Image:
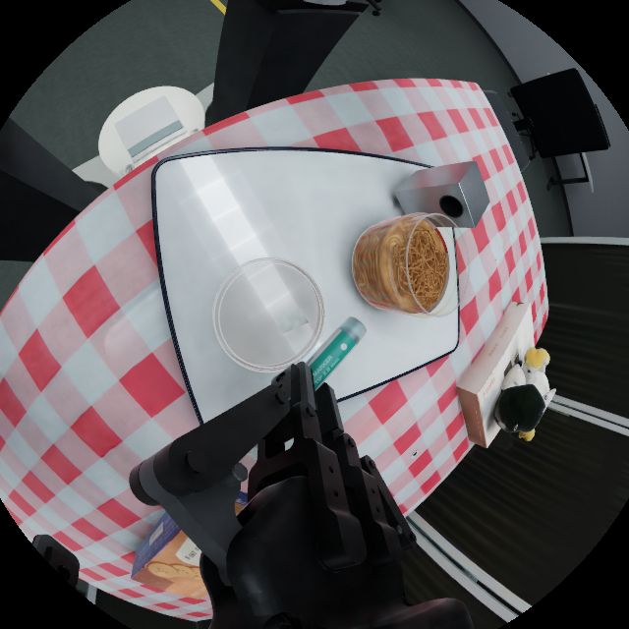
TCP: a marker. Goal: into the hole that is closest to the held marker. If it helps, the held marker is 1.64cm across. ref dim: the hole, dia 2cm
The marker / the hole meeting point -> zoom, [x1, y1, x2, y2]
[230, 100, 490, 360]
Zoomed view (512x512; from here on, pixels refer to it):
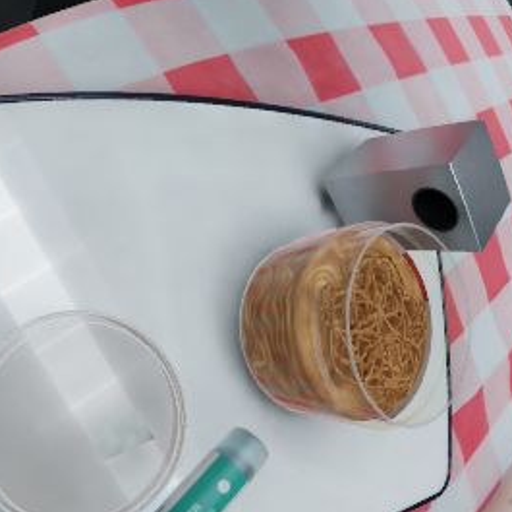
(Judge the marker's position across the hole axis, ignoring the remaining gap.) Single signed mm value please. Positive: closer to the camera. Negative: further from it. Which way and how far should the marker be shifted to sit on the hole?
7
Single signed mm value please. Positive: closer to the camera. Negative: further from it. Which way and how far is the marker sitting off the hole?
-7
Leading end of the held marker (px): (252, 441)
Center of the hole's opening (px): (435, 210)
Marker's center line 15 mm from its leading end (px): (222, 475)
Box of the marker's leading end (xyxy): [234, 424, 271, 457]
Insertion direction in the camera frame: [0.66, -0.73, 0.17]
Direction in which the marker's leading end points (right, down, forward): [0.67, -0.71, 0.22]
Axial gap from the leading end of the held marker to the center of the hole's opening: 0.127 m
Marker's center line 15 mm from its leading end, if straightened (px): (222, 476)
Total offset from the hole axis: 0.007 m
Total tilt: 3.1°
